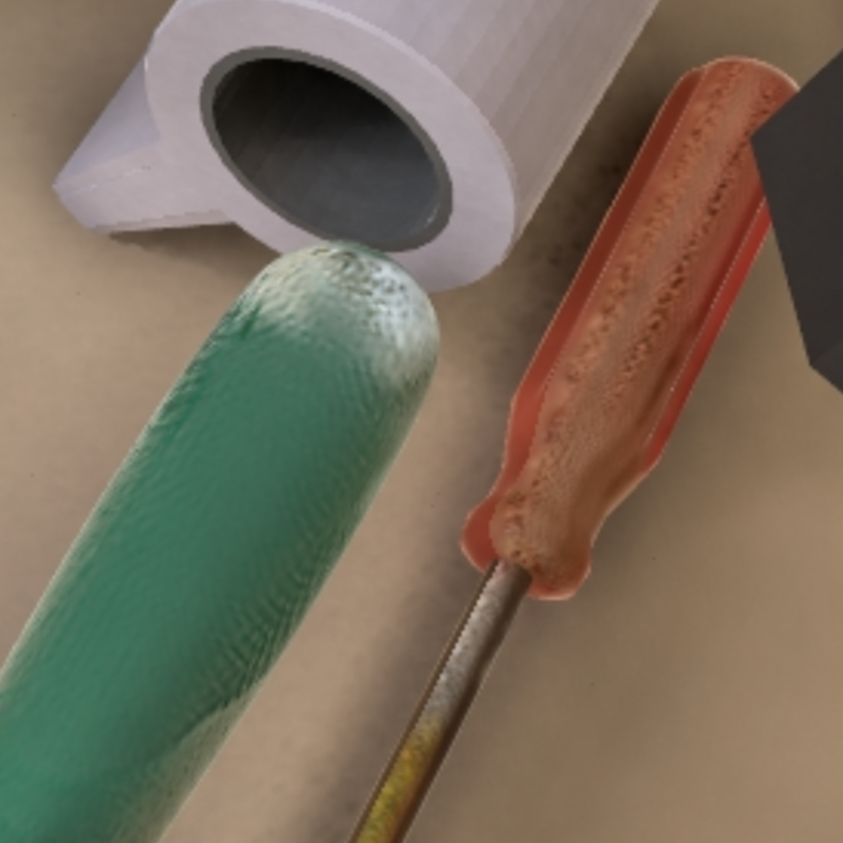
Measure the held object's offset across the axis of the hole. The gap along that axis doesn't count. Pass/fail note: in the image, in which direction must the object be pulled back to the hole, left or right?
Left
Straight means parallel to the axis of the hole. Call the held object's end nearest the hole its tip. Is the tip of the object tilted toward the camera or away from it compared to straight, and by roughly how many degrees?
Toward the camera, 4°
